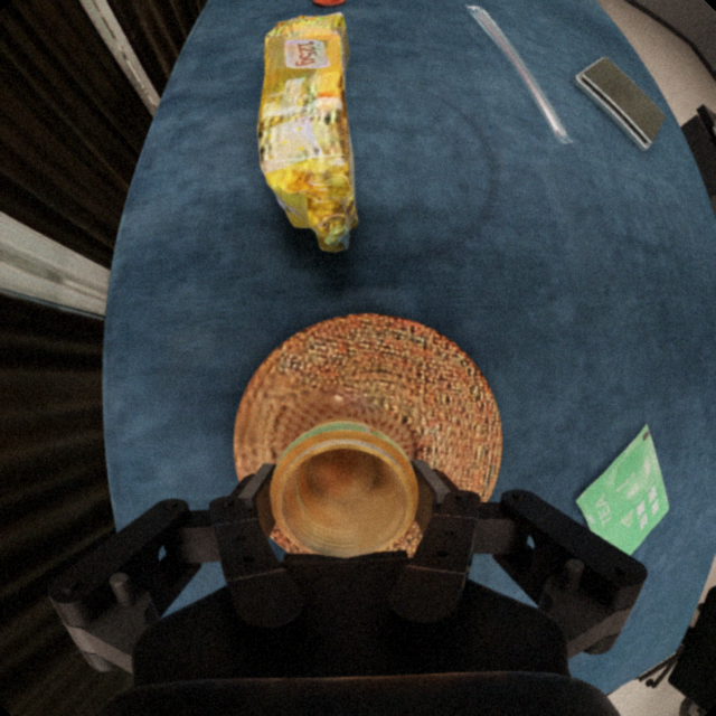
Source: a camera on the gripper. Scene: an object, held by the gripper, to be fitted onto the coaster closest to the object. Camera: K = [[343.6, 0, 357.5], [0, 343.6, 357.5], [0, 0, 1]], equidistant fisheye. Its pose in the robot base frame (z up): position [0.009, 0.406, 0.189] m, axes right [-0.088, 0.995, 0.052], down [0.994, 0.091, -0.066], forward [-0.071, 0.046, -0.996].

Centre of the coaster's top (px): (369, 455)
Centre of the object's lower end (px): (343, 462)
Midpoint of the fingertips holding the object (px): (344, 484)
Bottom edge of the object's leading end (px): (343, 503)
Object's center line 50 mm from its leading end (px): (344, 506)
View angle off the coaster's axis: 13°
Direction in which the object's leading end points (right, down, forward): [-0.05, -0.04, 1.00]
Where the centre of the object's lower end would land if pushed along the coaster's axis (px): (342, 457)
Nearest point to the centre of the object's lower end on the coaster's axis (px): (371, 459)

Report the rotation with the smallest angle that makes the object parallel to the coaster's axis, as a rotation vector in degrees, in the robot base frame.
[0, -6, 0]

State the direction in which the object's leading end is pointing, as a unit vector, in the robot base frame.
[-0.11, -0.01, -0.99]

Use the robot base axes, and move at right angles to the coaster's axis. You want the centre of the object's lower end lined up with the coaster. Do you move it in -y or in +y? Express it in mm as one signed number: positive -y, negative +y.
-14.2

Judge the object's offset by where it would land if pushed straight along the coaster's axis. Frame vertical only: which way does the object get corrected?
Toward the top

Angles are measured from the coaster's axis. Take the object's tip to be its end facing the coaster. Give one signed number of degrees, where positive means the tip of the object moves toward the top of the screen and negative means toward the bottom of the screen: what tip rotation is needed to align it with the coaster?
-6
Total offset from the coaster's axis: 14.4 mm
